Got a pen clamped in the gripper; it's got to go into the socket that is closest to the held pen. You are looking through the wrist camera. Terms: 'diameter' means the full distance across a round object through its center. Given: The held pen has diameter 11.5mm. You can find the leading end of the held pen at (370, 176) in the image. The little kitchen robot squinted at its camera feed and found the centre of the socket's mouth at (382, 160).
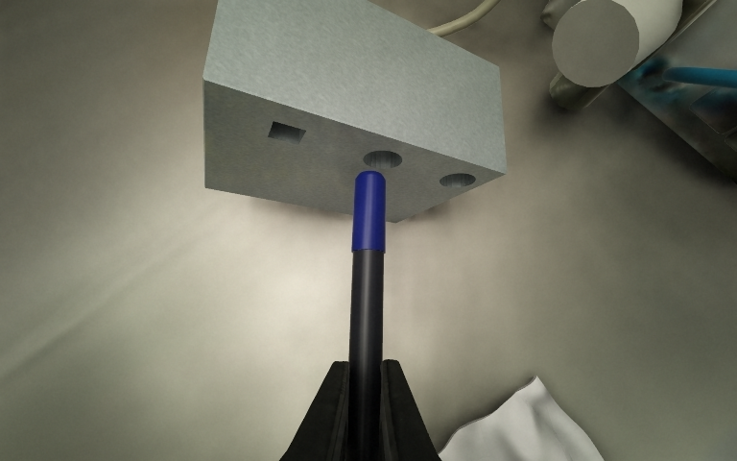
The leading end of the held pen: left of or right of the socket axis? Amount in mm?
Left, 4 mm

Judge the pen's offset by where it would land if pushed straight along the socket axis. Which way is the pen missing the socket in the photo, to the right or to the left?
It's missing it to the left.

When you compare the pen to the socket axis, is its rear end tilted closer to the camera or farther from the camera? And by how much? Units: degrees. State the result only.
0°

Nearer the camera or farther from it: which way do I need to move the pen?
Farther from it.

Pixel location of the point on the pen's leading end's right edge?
(385, 176)

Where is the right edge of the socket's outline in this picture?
(402, 160)

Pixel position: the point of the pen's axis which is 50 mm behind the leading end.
(366, 319)

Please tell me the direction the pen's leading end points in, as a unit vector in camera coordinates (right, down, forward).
[0.03, -0.97, 0.26]

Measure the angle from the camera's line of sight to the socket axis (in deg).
63°

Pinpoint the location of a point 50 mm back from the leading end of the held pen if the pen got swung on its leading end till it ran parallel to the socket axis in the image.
(364, 319)

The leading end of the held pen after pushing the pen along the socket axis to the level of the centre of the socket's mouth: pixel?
(371, 153)
